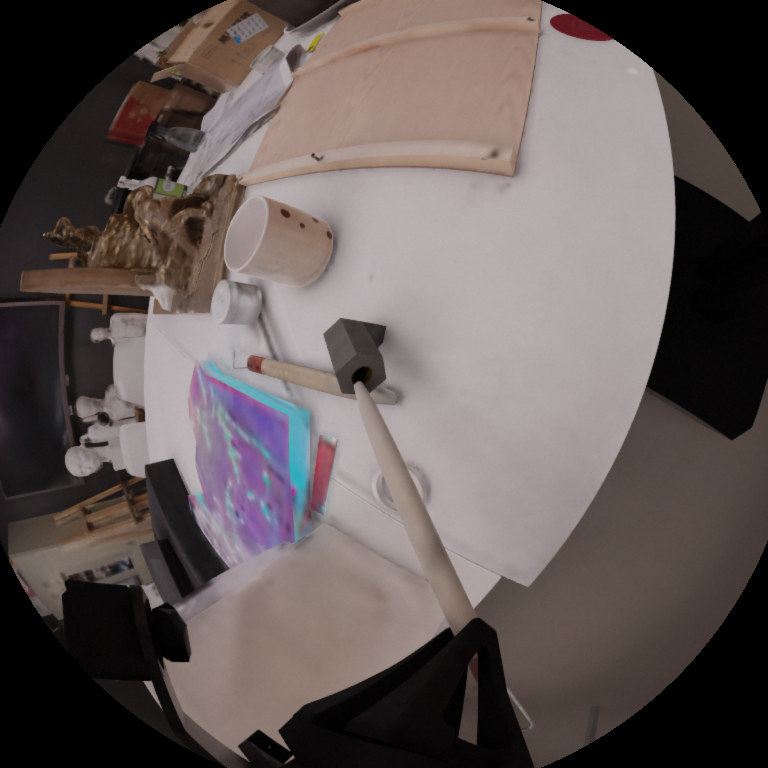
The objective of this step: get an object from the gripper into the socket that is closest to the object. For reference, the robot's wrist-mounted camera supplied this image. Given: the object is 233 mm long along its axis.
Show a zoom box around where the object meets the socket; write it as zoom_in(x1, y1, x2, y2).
zoom_in(320, 340, 420, 440)
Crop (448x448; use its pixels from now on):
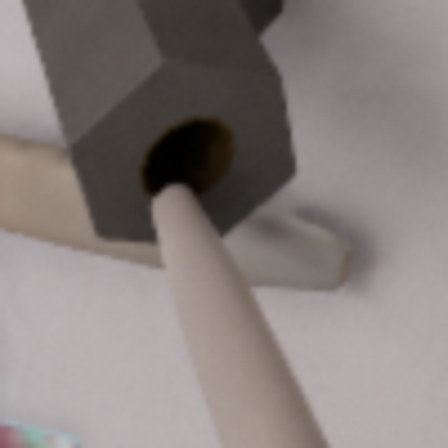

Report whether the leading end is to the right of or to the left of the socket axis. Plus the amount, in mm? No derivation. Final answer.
4.8 mm left

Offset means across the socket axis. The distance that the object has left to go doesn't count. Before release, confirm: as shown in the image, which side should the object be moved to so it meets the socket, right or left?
Right

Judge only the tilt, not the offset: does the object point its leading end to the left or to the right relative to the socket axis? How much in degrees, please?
0°

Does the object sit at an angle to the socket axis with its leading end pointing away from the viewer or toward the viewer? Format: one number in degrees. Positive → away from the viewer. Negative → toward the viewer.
-6

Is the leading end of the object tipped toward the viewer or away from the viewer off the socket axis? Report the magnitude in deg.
6° toward

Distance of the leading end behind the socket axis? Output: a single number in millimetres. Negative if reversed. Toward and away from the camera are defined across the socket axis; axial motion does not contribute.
4.1

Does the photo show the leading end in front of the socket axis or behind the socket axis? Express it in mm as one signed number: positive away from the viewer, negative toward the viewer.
4.1
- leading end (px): [168, 196]
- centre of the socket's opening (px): [187, 161]
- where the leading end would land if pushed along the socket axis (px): [166, 192]
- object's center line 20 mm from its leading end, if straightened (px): [203, 281]
